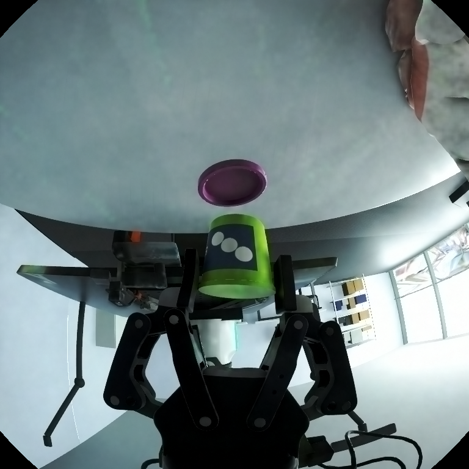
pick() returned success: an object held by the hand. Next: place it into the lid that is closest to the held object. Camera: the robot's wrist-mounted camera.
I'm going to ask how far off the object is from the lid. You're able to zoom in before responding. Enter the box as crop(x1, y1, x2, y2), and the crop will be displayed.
crop(140, 120, 330, 310)
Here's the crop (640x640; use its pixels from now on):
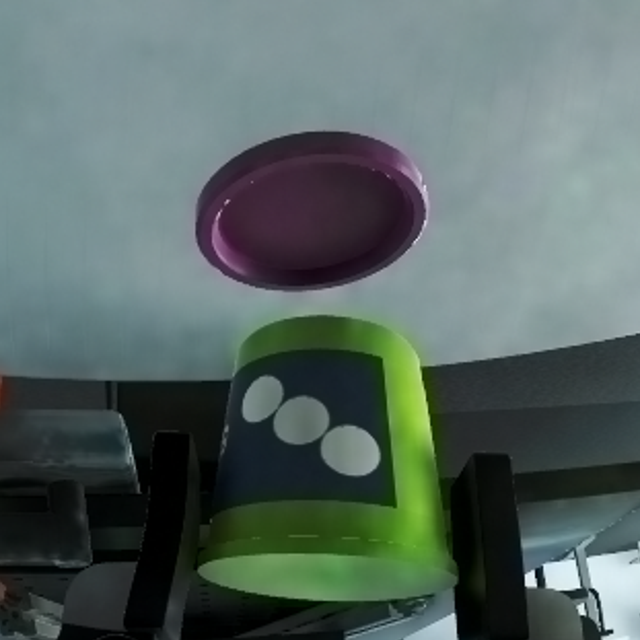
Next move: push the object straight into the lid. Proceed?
No. Tilt the object's rear end 8.3 deg right, pivoting on its leading end. Move the object 9.5 mm towards the camera. Then slide it straight in.
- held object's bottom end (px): (327, 359)
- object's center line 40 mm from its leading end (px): (319, 548)
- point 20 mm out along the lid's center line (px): (323, 308)
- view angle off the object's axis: 61.3 deg
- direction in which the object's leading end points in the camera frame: [0.04, -0.89, 0.45]
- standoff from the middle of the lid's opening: 26.4 mm
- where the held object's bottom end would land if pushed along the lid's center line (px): (315, 257)
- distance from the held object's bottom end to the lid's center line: 9.5 mm
